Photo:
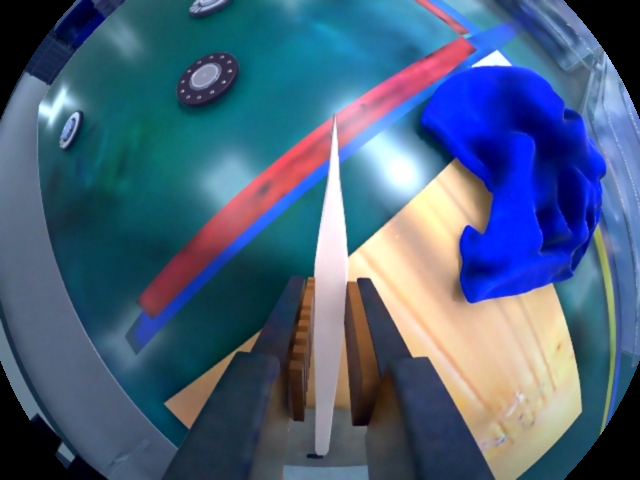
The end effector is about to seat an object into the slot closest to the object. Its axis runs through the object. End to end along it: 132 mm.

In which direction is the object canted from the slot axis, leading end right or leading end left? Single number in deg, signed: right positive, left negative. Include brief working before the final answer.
Leading end at (321,453)
50 mm back along its center line: (327,358)
If it were straight, that would be at (327,359)
The difference has a component of 0.2 px right
At about 3.06 px/mm, that's 0.2 / 3.06 = 0.1 mm
Its rear end leans asin(0.1 / 50) = 0° that way
Answer: 0

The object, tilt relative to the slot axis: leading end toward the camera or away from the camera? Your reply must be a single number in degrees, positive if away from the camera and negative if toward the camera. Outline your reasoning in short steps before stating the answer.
Leading end at (321,453)
50 mm back along its center line: (327,358)
If it were straight, that would be at (327,359)
The difference has a component of 1.2 px away from the camera
At about 1.4 px/mm, that's 1.2 / 1.4 = 0.9 mm
Its rear end leans asin(0.9 / 50) = 1° that way, so its leading end points toward the camera
Answer: -1

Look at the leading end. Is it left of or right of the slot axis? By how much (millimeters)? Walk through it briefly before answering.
Leading end at (321,453), slot at (314,456)
Gap along the axis ≈ 1.8 mm
Pushed straight in, it lands at (321,456)
Its miss has a component of 6.6 px right
Scale that way ≈ 2.38 px/mm
Offset = 6.6 / 2.38 = 2.8 mm
Answer: right, 2.8 mm
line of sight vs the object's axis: 39°
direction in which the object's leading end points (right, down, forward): [-0.04, 1.00, -0.02]
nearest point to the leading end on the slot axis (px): (314,454)
